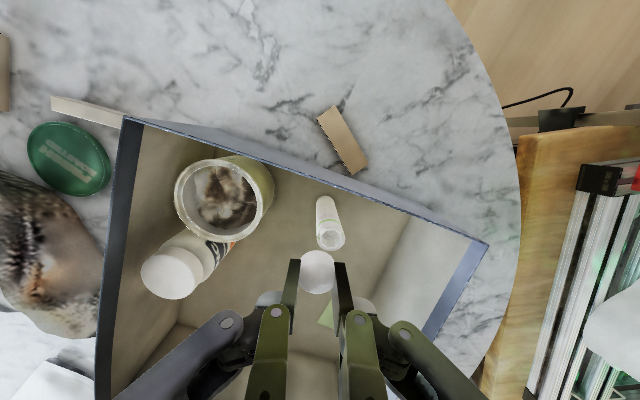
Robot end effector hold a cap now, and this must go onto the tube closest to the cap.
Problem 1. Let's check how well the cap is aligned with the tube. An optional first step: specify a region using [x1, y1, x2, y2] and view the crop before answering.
[260, 210, 360, 310]
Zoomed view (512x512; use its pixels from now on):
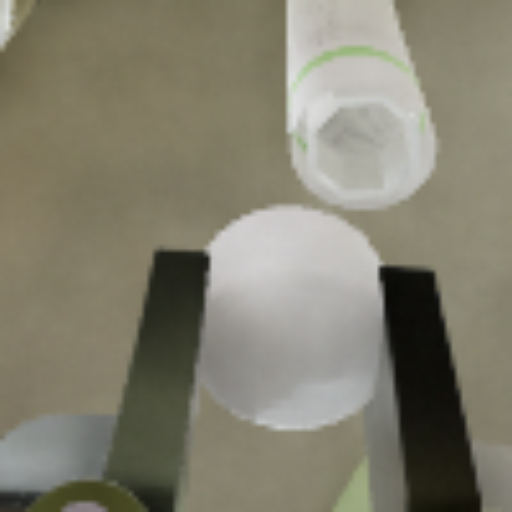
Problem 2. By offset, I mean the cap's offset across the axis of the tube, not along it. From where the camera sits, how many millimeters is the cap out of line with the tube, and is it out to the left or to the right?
12 mm, to the left
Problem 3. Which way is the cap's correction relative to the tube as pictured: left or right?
Right
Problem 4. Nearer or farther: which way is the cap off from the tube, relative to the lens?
Farther
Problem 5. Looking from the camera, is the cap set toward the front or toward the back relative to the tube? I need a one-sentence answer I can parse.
It is set toward the back.
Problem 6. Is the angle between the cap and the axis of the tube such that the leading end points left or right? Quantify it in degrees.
Left, 0.9°
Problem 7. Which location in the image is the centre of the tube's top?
(363, 148)
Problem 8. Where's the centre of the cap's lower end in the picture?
(290, 285)
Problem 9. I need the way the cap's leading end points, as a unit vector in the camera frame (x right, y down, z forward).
[-0.03, -0.27, 0.96]
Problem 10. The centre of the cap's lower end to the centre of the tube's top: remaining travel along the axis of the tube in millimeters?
32 mm
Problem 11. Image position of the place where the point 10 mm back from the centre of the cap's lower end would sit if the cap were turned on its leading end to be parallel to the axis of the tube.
(290, 334)
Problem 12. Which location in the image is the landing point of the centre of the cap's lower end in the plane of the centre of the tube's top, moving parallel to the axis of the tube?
(290, 166)
